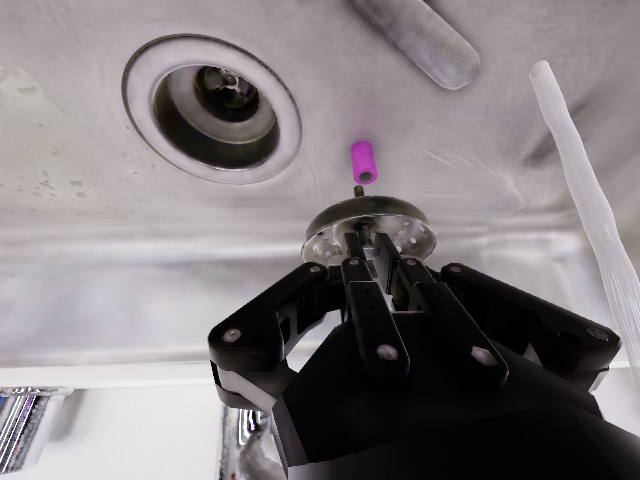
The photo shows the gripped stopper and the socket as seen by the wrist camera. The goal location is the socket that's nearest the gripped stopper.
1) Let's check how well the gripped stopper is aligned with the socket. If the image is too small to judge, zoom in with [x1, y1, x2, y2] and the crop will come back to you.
[310, 160, 410, 260]
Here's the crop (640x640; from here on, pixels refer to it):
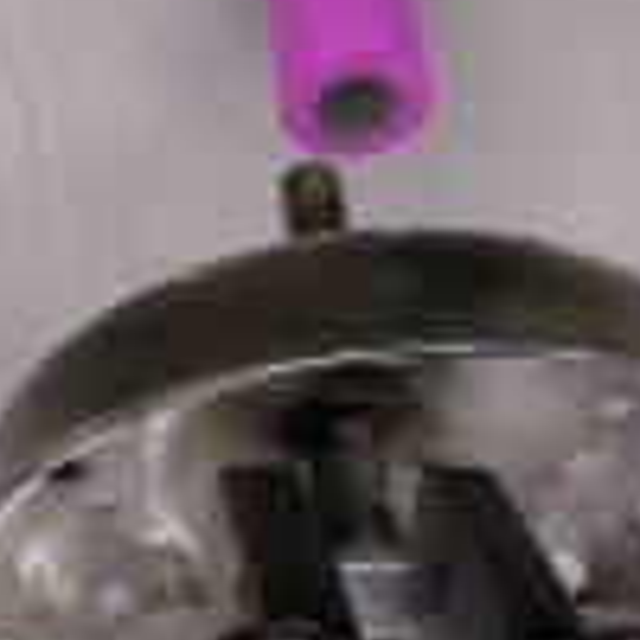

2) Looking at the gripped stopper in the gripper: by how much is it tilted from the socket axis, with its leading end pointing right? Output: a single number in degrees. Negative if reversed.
0

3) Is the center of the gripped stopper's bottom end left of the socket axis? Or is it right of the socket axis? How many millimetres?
left, 6.2 mm

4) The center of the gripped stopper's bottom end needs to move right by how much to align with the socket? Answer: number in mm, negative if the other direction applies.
6.2

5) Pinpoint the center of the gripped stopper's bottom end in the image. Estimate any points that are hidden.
(309, 175)

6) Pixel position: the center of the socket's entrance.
(357, 106)

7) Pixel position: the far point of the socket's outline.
(360, 133)

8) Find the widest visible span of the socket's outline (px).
82 px

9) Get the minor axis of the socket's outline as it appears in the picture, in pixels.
54 px

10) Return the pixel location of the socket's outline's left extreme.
(316, 114)

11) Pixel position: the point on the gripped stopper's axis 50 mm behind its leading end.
(365, 582)

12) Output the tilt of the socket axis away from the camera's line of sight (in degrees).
48 degrees

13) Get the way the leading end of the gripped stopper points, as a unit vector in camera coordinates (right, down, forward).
[-0.03, -0.86, 0.51]

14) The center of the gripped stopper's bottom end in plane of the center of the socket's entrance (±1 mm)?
no

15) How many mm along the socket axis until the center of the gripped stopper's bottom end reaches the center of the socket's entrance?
10.0 mm

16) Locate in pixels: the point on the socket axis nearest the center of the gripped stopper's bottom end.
(368, 175)

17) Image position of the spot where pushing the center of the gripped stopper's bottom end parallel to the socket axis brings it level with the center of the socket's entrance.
(299, 106)
